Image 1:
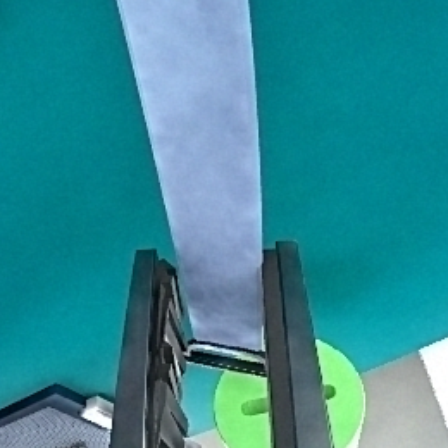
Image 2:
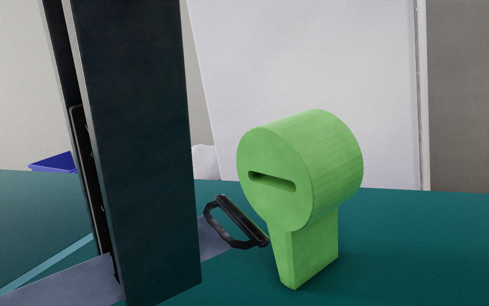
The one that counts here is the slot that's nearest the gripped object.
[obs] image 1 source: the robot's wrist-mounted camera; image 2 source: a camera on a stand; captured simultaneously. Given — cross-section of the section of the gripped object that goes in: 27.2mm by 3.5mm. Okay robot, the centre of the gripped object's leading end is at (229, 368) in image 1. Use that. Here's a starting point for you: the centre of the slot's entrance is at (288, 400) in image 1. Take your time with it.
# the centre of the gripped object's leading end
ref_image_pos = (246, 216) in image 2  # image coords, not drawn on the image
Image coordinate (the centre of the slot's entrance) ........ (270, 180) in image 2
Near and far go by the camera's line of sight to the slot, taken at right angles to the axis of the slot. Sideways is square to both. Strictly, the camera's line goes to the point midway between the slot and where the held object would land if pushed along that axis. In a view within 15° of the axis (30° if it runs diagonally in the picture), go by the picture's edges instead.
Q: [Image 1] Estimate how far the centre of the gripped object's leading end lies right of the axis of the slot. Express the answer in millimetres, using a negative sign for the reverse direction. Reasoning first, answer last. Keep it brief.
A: Leading end at (229, 368), slot at (288, 400)
Gap along the axis ≈ 24.7 mm
Pushed straight in, it lands at (241, 406)
Its miss has a component of 47.6 px left
Scale that way ≈ 3.38 px/mm
Offset = 47.6 / 3.38 = 14.1 mm
=> -14.1

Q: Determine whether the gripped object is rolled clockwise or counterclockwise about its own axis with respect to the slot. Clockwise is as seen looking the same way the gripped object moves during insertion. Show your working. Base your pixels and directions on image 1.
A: Across its leading end, its midline runs from (180, 358) to (280, 377)
Matched to the slot, that would run from (177, 377) to (280, 358)
So it's rolled about 23° clockwise
=> clockwise

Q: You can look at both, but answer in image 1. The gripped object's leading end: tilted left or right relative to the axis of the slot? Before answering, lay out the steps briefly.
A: Leading end at (229, 368)
50 mm back along its center line: (198, 239)
If it were straight, that would be at (189, 238)
The difference has a component of 9.0 px right
At about 5.61 px/mm, that's 9.0 / 5.61 = 1.6 mm
Its tail end leans asin(1.6 / 50) = 2° that way, so its leading end points left
=> left

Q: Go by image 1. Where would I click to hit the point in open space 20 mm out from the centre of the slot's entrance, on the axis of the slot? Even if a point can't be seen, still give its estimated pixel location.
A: (285, 369)

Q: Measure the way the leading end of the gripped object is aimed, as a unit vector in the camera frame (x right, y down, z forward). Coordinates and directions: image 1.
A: [0.08, 0.56, 0.82]

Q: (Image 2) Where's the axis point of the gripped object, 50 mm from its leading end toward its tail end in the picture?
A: (96, 289)

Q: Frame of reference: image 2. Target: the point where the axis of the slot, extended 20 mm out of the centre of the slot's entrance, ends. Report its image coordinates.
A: (231, 199)

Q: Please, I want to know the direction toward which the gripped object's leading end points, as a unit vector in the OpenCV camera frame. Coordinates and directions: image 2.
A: [0.79, -0.28, 0.55]

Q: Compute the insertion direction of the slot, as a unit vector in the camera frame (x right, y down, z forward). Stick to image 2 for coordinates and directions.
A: [0.76, -0.30, 0.57]

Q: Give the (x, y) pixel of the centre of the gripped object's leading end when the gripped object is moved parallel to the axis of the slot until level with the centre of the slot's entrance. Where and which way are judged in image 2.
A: (295, 190)

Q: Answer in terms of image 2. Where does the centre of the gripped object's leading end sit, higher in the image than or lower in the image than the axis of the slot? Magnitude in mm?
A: lower, 7.7 mm

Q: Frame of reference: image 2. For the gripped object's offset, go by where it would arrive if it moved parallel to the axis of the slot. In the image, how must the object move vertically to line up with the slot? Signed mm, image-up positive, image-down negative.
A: +7.7 mm

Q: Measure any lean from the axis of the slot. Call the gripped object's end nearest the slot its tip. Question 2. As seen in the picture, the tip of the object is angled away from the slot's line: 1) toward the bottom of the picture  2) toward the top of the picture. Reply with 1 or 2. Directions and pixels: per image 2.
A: 1
